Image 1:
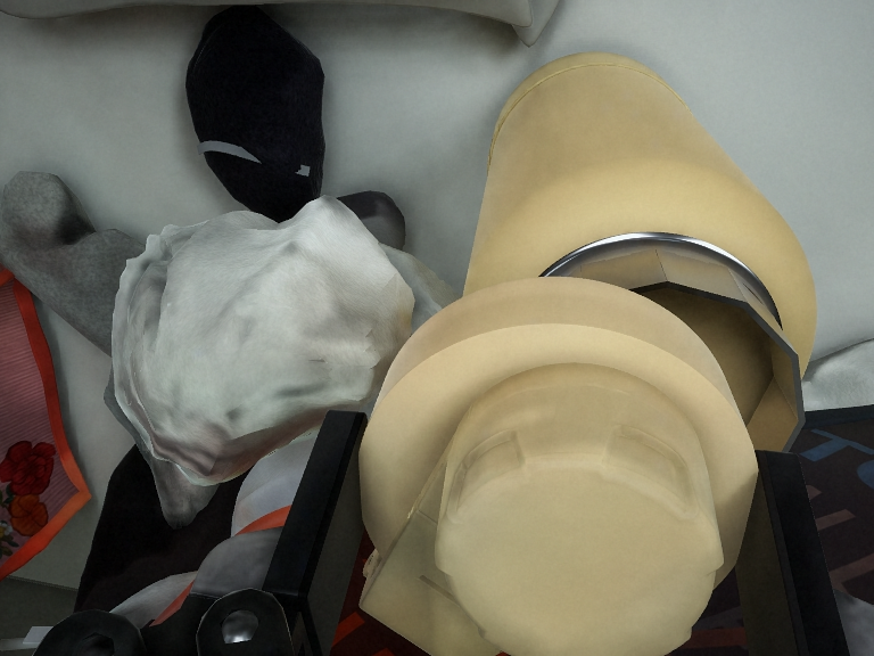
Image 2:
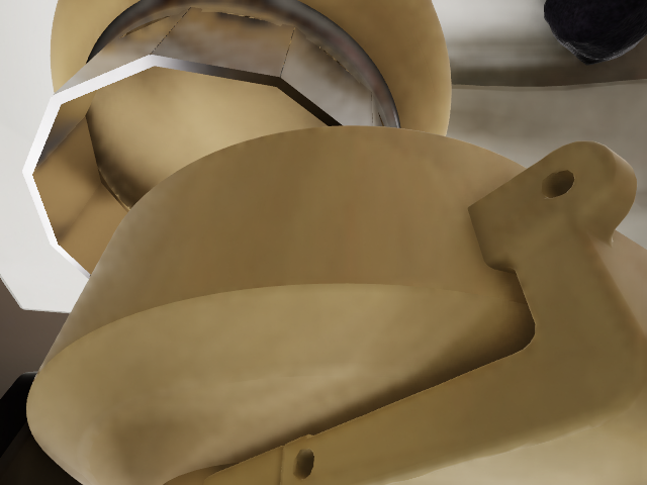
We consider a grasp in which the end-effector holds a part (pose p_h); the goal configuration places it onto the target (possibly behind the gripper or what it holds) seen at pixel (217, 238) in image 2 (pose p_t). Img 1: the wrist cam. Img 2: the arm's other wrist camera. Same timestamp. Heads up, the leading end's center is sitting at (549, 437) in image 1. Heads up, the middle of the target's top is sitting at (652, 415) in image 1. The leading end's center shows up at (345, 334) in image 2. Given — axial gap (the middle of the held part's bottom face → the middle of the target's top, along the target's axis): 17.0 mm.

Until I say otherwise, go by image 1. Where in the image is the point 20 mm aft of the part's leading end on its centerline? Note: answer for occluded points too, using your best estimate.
(549, 503)

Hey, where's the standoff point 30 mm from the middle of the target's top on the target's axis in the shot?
(674, 507)

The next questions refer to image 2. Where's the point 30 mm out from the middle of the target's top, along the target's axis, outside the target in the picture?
(162, 402)

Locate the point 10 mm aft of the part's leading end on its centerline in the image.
(345, 397)

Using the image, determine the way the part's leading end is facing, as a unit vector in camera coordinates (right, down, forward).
[0.04, -0.70, 0.72]

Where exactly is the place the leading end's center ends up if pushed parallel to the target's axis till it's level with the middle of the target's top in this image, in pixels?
(347, 253)

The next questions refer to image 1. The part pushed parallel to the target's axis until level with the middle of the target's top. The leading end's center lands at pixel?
(548, 392)

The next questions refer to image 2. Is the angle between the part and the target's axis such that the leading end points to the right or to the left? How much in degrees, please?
left, 1°

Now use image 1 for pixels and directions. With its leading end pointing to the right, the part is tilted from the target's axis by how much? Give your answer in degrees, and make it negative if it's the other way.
1

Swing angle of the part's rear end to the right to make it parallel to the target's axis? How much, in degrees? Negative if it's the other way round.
1
